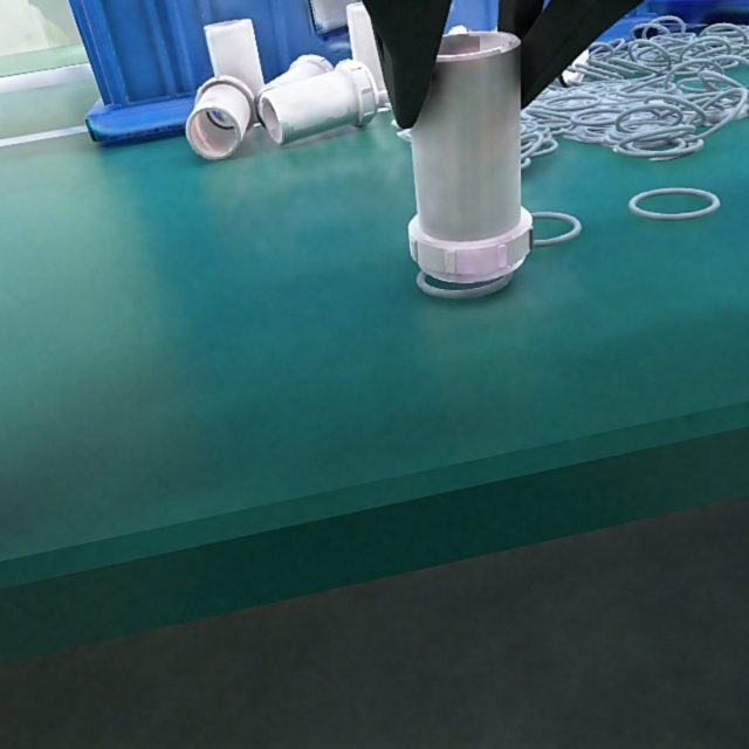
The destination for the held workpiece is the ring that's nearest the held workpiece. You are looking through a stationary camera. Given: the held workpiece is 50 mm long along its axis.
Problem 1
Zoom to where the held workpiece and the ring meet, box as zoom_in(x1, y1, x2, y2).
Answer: zoom_in(250, 30, 620, 400)
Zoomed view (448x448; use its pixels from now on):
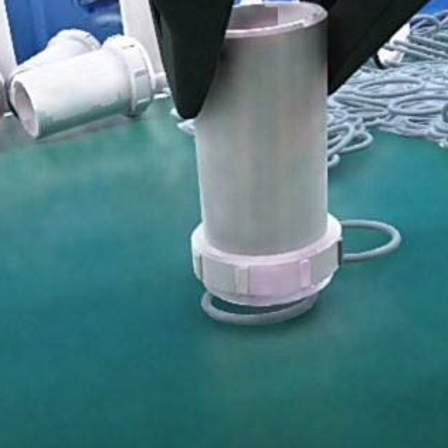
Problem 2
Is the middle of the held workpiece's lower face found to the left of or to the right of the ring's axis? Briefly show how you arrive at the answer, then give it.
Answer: Leading end at (267, 276), ring at (258, 293)
Gap along the axis ≈ 3.2 mm
Pushed straight on, it lands at (268, 291)
Its miss has a component of 9.5 px to the right
Scale that way ≈ 4.84 px/mm
Offset = 9.5 / 4.84 = 2.0 mm
Answer: Right
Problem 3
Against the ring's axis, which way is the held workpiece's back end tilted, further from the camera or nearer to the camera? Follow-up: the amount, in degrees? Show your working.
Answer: Leading end at (267, 276)
50 mm back along its center line: (255, 18)
If it were straight, that would be at (248, 15)
The difference has a component of 2.7 px nearer to the camera
At about 0.76 px/mm, that's 2.7 / 0.76 = 3.6 mm
Its back end leans asin(3.6 / 50) = 4° that way, so its leading end points further from the camera
Answer: 4 degrees nearer
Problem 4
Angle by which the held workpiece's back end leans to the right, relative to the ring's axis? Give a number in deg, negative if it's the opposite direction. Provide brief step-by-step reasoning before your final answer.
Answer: Leading end at (267, 276)
50 mm back along its center line: (255, 18)
If it were straight, that would be at (248, 15)
The difference has a component of 6.7 px to the right
At about 5.73 px/mm, that's 6.7 / 5.73 = 1.2 mm
Its back end leans asin(1.2 / 50) = 1° that way, so its leading end points to the left
Answer: +1
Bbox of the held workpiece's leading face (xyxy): [203, 249, 332, 307]
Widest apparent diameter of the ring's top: 117 px
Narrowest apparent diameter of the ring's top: 46 px
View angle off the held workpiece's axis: 64 degrees
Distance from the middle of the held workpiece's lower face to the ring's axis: 2.0 mm
